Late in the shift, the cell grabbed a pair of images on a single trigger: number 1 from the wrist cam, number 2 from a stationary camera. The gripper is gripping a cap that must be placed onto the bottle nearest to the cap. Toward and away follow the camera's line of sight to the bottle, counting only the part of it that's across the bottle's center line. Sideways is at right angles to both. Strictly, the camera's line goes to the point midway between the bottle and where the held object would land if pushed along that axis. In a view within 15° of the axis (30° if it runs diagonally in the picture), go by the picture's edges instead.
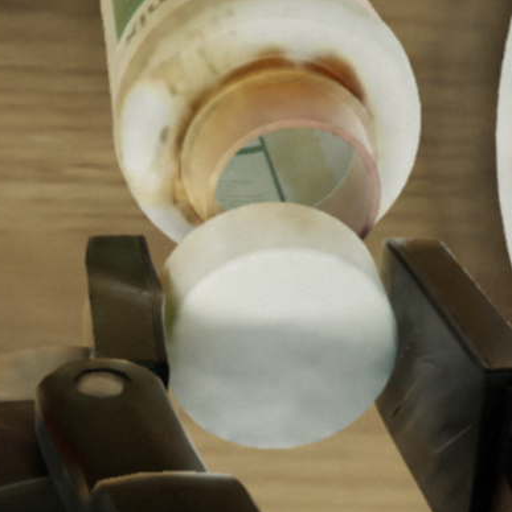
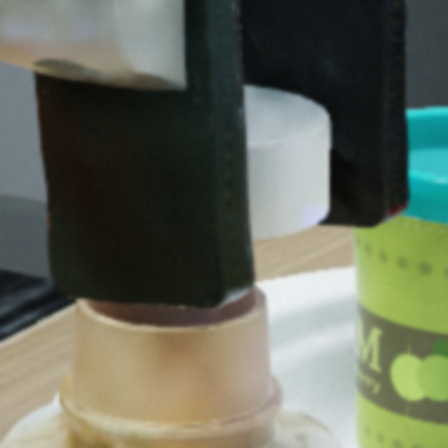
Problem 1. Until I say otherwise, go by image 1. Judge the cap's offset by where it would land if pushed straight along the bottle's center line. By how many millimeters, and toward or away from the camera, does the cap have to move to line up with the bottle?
5.0 mm toward the camera.

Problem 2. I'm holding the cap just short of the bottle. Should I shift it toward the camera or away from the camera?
I should shift it toward the camera.

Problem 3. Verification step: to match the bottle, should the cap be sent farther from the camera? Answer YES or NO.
NO

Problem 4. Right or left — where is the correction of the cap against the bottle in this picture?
Right
